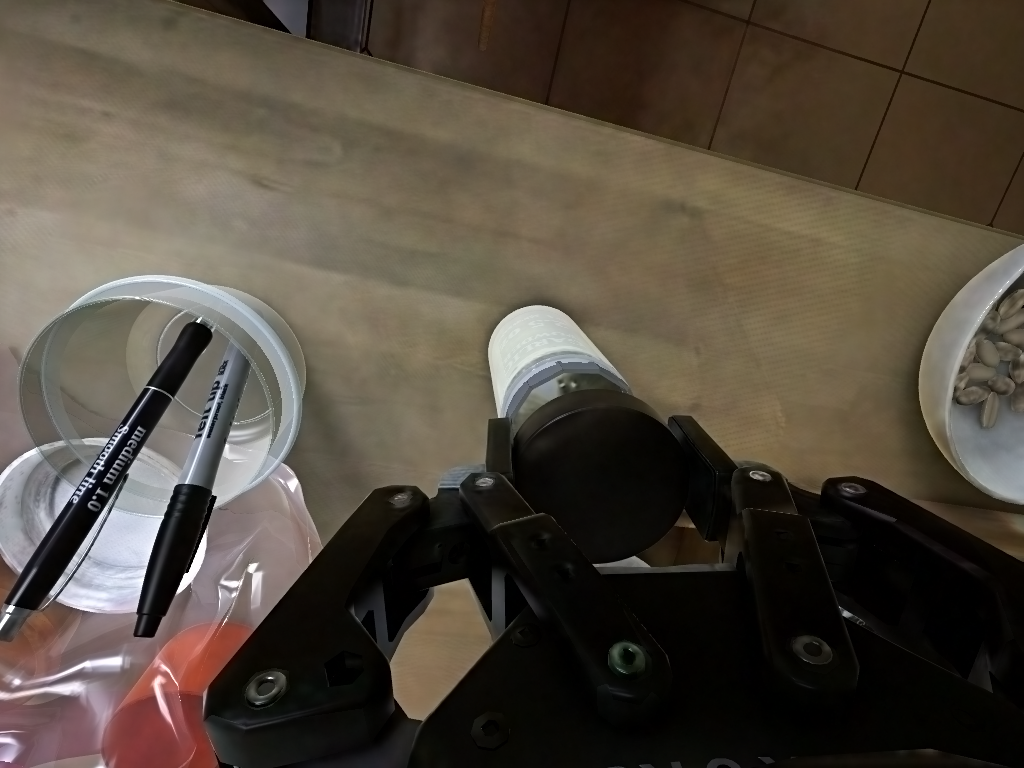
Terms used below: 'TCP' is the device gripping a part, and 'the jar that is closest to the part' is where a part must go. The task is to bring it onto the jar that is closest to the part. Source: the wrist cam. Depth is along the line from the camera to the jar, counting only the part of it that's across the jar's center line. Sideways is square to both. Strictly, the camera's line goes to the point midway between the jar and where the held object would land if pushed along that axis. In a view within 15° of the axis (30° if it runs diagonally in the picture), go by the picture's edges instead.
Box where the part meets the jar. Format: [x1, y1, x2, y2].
[450, 340, 730, 620]
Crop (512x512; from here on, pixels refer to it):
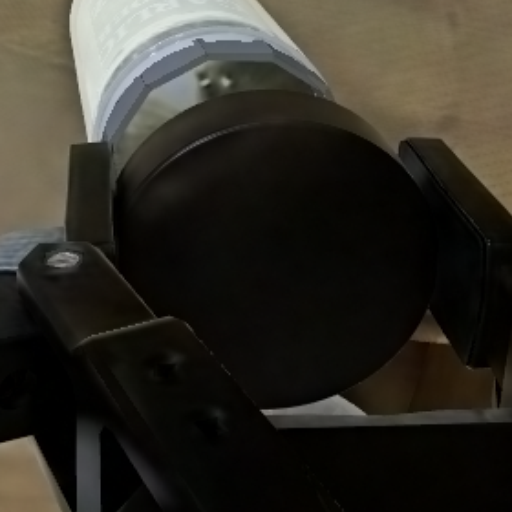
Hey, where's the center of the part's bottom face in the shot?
(259, 232)
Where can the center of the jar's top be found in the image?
(231, 173)
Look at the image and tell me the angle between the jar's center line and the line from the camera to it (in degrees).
27°
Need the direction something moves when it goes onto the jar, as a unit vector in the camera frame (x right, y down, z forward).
[-0.10, -0.30, 0.95]
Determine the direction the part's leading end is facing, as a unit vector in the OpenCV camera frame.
[-0.04, -0.34, 0.94]
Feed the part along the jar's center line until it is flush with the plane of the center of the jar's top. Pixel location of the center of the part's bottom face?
(238, 193)
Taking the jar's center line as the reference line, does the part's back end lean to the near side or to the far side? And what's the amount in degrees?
0°
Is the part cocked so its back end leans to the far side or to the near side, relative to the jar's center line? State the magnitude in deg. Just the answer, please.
0°
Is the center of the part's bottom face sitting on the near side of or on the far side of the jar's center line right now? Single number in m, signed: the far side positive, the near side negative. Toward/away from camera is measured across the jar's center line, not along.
0.004
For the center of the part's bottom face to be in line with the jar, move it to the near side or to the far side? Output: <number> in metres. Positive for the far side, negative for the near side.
-0.004
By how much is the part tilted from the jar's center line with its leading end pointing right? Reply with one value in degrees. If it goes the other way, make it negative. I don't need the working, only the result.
4
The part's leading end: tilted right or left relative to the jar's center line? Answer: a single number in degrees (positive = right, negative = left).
4
